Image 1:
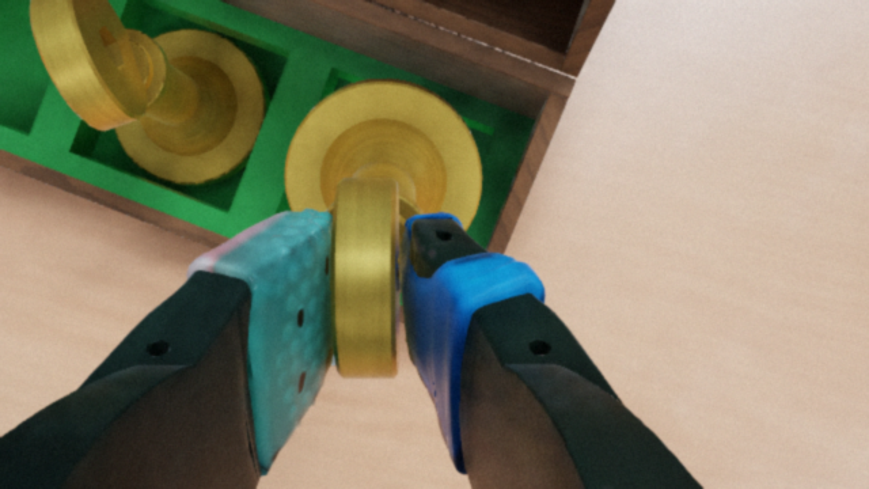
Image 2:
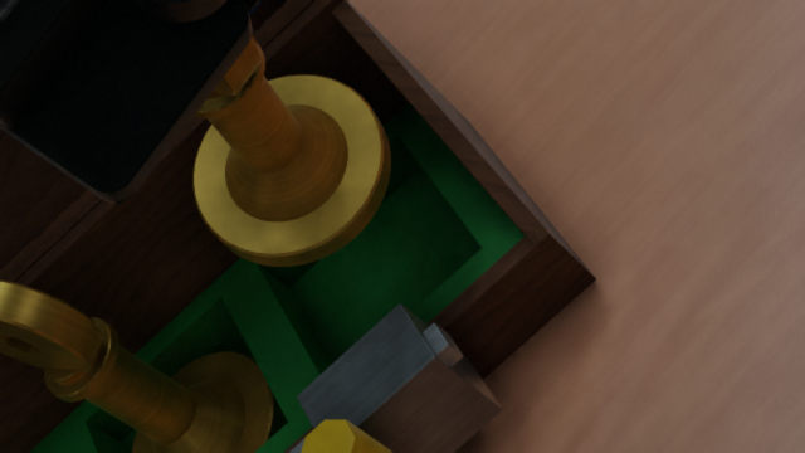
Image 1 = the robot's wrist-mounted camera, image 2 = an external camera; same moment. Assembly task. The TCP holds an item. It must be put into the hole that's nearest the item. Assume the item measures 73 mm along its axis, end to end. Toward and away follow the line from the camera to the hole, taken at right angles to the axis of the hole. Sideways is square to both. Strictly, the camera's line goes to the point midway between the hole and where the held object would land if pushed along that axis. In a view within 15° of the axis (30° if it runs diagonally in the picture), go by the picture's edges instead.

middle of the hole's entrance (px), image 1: [381, 179]
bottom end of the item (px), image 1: [384, 174]
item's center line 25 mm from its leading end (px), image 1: [379, 208]
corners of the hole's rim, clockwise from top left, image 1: [331, 65], [495, 128], [432, 293], [268, 230]
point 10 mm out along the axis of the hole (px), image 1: [377, 175]
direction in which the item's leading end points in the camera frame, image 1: [-0.02, -0.33, 0.95]
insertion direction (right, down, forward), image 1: [0.04, 0.01, 1.00]
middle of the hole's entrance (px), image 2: [363, 256]
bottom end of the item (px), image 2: [296, 175]
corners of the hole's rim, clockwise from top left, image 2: [255, 264], [398, 133], [483, 247], [326, 388]
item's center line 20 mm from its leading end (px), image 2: [261, 130]
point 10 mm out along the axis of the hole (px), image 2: [336, 234]
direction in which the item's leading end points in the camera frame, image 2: [0.27, 0.40, 0.88]
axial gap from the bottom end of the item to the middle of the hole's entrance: 29.5 mm
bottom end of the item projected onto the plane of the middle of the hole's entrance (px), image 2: [378, 244]
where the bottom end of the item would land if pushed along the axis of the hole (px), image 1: [396, 186]
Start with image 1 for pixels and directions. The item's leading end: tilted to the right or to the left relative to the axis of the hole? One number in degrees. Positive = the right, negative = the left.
-3
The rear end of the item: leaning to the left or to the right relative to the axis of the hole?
right
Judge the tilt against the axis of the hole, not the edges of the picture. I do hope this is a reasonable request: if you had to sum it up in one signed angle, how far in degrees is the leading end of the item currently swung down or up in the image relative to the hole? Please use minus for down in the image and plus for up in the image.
+20°
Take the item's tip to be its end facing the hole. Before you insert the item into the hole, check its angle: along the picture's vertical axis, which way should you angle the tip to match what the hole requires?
Down
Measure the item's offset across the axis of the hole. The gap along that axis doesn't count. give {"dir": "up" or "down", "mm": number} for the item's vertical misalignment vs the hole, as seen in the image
{"dir": "down", "mm": 1.8}
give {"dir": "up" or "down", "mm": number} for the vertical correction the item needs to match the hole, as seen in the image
{"dir": "up", "mm": 1.8}
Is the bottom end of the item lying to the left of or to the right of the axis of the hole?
right
